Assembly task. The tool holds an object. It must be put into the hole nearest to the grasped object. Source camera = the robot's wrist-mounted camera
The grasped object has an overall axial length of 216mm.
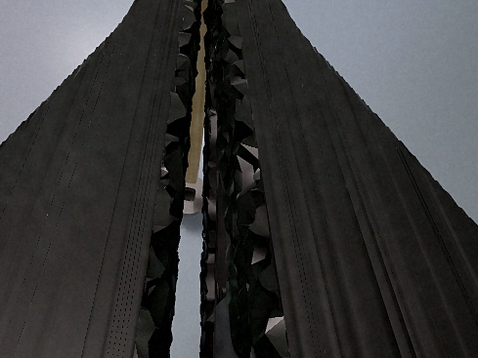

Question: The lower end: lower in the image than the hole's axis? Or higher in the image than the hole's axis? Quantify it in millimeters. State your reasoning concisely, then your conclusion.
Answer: Lower end at (191, 177), hole at (188, 194)
Gap along the axis ≈ 32.9 mm
Pushed straight in, it lands at (189, 184)
Its miss has a component of 9.8 px toward the top of the picture
Scale that way ≈ 1.68 px/mm
Offset = 9.8 / 1.68 = 5.8 mm
Answer: higher, 5.8 mm
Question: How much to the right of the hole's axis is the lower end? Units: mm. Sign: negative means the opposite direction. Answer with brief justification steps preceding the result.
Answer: Lower end at (191, 177), hole at (188, 194)
Gap along the axis ≈ 32.9 mm
Pushed straight in, it lands at (189, 184)
Its miss has a component of 1.1 px to the right
Scale that way ≈ 1.68 px/mm
Offset = 1.1 / 1.68 = 0.7 mm
Answer: 0.7
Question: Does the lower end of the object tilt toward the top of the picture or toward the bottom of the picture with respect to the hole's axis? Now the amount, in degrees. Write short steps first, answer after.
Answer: Lower end at (191, 177)
50 mm back along its center line: (193, 148)
If it were straight, that would be at (193, 162)
The difference has a component of 14.1 px toward the top of the picture
At about 2.32 px/mm, that's 14.1 / 2.32 = 6.1 mm
Its top leans asin(6.1 / 50) = 7° that way, so its lower end points toward the bottom of the picture
Answer: down, 7°
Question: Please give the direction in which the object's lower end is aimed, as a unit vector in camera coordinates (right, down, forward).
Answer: [0.02, 0.31, 0.95]
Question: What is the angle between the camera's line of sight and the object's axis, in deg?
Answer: 14°
